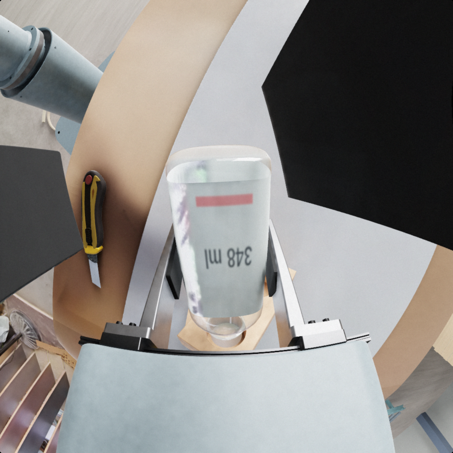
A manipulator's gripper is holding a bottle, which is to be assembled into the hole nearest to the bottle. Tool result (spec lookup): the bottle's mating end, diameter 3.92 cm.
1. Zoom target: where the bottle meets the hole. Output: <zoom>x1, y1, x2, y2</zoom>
<zoom>130, 180, 340, 390</zoom>
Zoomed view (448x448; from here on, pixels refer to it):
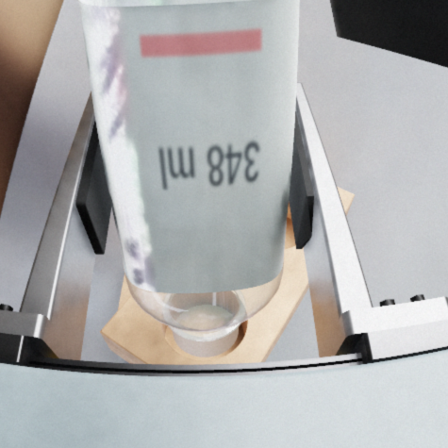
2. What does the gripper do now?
Tilt the bottle's rear end 14° toward the camera, pivoting on its leading end. Move the bottle 8 mm away from the camera. Then slide it straight in.
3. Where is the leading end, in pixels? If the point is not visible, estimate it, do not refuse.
(205, 330)
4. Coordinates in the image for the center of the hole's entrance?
(204, 320)
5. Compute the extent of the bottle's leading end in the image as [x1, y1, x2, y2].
[172, 304, 238, 357]
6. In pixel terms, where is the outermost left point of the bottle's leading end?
(172, 330)
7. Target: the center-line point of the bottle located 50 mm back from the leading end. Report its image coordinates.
(201, 265)
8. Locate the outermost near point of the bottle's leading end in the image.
(206, 357)
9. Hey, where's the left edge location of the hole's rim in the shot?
(161, 320)
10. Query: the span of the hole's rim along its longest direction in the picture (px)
87 px
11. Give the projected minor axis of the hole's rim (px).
78 px
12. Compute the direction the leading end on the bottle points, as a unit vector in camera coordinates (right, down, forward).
[0.03, 0.88, 0.47]
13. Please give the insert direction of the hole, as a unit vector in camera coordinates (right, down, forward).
[0.01, 0.74, 0.67]
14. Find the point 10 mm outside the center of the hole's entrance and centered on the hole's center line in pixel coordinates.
(204, 313)
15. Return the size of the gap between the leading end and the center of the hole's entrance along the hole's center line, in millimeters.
6 mm
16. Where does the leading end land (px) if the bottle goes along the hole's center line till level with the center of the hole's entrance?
(205, 333)
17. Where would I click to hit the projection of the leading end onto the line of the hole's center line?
(204, 316)
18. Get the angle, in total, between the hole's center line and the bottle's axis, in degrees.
14°
